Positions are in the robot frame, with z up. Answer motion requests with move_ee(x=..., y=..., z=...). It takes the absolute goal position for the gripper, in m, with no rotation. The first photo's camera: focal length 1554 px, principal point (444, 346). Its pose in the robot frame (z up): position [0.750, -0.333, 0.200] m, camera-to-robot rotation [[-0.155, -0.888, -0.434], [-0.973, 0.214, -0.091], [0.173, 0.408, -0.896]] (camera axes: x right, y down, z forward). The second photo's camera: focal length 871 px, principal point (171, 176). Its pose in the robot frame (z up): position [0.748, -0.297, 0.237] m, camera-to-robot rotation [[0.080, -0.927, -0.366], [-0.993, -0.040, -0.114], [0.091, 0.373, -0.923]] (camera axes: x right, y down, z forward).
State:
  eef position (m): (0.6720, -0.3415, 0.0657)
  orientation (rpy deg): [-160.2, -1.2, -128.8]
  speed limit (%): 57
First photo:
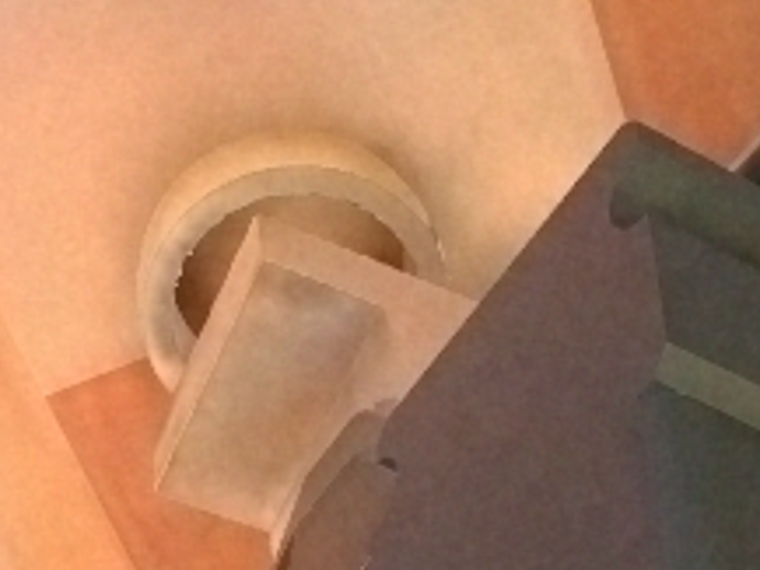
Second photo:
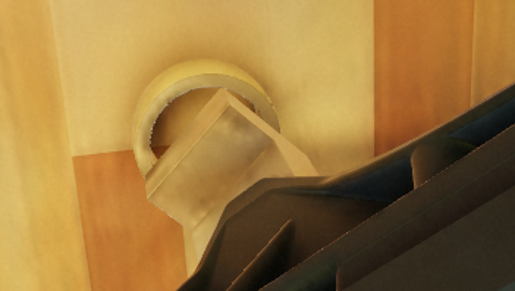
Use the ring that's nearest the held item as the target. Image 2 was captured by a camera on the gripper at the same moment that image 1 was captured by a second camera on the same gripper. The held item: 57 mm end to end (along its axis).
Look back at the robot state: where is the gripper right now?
(0.6720, -0.3415, 0.0657)

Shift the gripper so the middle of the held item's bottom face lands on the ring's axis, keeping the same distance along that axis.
move_ee(x=0.6692, y=-0.3406, z=0.0657)

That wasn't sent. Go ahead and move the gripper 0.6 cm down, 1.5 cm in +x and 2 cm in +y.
move_ee(x=0.6870, y=-0.3215, z=0.0597)
